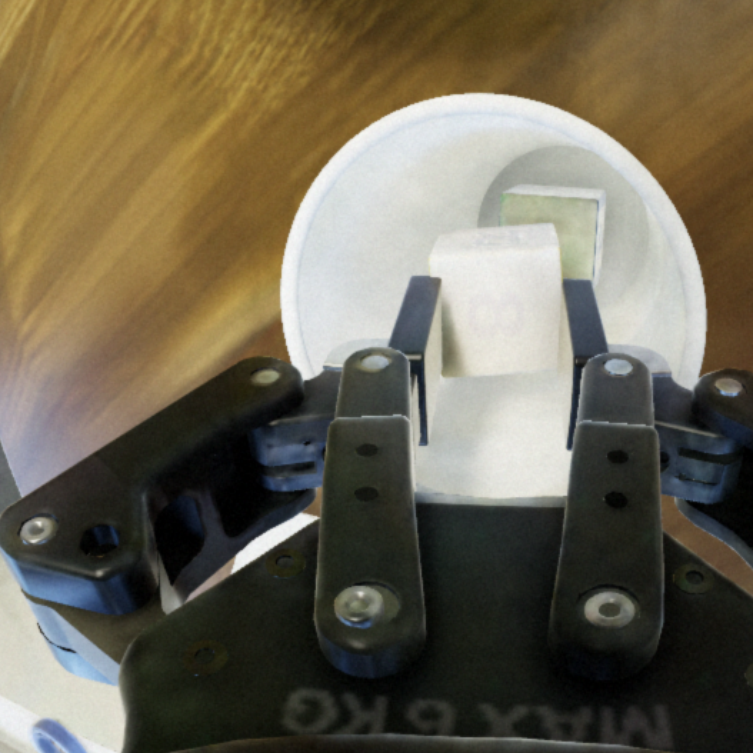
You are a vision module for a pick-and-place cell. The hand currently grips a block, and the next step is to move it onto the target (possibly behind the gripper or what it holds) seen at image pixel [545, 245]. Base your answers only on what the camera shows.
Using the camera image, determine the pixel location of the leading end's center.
(501, 281)
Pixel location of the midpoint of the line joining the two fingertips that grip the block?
(500, 315)
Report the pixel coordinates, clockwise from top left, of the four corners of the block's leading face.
(439, 230), (554, 221), (561, 329), (451, 337)
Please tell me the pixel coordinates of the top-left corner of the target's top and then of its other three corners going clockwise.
(498, 192), (598, 199), (592, 298), (495, 289)
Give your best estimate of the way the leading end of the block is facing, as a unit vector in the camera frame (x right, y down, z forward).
[0.02, -0.22, 0.98]
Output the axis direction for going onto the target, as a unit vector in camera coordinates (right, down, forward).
[0.23, -0.18, 0.96]
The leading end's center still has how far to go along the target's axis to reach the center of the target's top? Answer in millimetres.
Can't tell exactly from nearly end-on: roughly 28 to 51 mm. A side view would help.
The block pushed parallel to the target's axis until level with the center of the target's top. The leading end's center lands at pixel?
(525, 256)
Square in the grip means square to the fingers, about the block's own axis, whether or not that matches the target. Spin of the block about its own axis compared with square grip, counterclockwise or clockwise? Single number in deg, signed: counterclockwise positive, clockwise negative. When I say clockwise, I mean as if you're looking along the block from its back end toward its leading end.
6
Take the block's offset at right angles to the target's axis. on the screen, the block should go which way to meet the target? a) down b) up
b
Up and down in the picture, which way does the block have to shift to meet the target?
Up
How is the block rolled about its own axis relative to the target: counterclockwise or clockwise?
Counterclockwise
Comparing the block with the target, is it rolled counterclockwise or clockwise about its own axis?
Counterclockwise
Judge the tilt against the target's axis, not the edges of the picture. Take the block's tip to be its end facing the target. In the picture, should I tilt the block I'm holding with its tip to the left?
No
